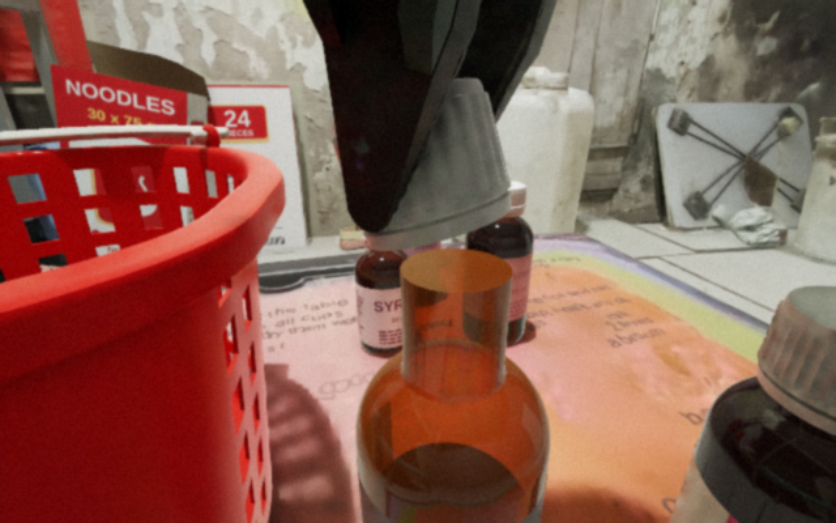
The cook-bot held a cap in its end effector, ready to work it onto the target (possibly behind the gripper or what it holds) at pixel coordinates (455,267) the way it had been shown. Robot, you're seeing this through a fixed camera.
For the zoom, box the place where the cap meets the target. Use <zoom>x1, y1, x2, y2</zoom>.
<zoom>290, 120, 560, 390</zoom>
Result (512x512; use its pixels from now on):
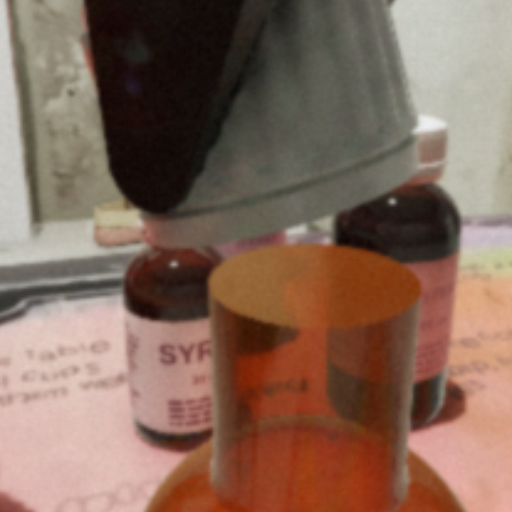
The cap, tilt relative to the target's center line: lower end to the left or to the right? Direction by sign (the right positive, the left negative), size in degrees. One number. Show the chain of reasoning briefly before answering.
Lower end at (283,203)
10 mm back along its center line: (258,115)
If it were straight, that would be at (284,113)
The difference has a component of 25.7 px to the left
At about 9.26 px/mm, that's 25.7 / 9.26 = 2.8 mm
Its tail end leans asin(2.8 / 10) = 16° that way, so its lower end points to the right
So: 16
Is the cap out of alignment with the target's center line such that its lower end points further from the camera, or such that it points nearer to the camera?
nearer
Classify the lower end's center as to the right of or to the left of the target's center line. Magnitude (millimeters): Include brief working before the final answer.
Lower end at (283,203), target at (313,280)
Gap along the axis ≈ 8.6 mm
Pushed straight on, it lands at (282,274)
Its miss has a component of 31.7 px to the left
Scale that way ≈ 8.71 px/mm
Offset = 31.7 / 8.71 = 3.6 mm
So: 3.6 mm left
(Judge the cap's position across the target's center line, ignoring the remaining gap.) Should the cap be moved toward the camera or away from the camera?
toward the camera
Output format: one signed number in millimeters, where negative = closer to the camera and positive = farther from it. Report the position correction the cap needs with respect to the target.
-1.7
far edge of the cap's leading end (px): (289,179)
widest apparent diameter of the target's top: 215 px
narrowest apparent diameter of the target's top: 85 px
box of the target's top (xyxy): [207, 243, 422, 329]
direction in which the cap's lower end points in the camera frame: [0.28, 0.93, 0.24]
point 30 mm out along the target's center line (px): (321,0)
